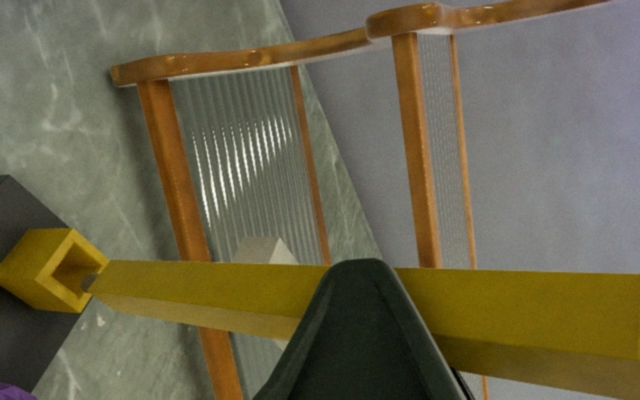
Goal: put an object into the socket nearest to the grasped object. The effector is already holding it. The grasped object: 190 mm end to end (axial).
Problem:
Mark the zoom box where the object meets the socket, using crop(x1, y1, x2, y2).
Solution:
crop(0, 200, 200, 400)
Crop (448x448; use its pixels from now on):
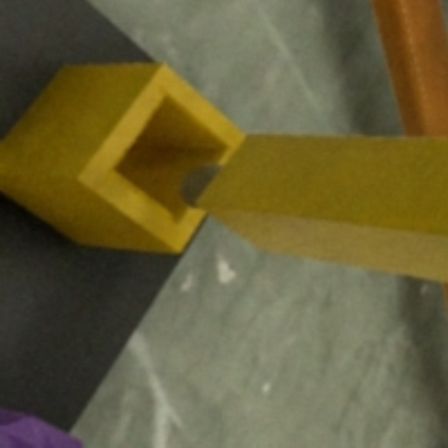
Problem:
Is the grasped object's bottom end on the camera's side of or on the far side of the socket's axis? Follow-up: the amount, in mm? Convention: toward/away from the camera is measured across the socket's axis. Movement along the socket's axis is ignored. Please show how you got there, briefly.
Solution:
Leading end at [195, 185], socket at [172, 158]
Gap along the axis ≈ 11.9 mm
Pushed straight in, it lands at [151, 183]
Its miss has a component of 17.0 px towards the camera
Scale that way ≈ 4.84 px/mm
Offset = 17.0 / 4.84 = 3.5 mm
Final answer: Camera's side, 3.5 mm
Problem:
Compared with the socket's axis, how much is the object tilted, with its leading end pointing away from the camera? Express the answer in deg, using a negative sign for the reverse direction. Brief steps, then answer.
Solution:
If it were straight, the object would be seen about 38° from end-on
It's seen about 24° from end-on
Its back end leans 38 - 24 = 14° towards the camera, so its leading end points away from the camera
Final answer: 14
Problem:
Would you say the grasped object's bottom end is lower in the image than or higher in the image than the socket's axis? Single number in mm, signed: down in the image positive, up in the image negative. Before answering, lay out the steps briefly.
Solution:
Leading end at [195, 185], socket at [172, 158]
Gap along the axis ≈ 11.9 mm
Pushed straight in, it lands at [151, 183]
Its miss has a component of 25.4 px down in the image
Scale that way ≈ 5.46 px/mm
Offset = 25.4 / 5.46 = 4.7 mm
Final answer: 4.7
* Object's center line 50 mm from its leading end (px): [343, 200]
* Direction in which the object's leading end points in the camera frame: [-0.76, 0.07, 0.65]
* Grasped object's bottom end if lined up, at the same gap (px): [215, 160]
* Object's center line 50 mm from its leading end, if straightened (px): [408, 196]
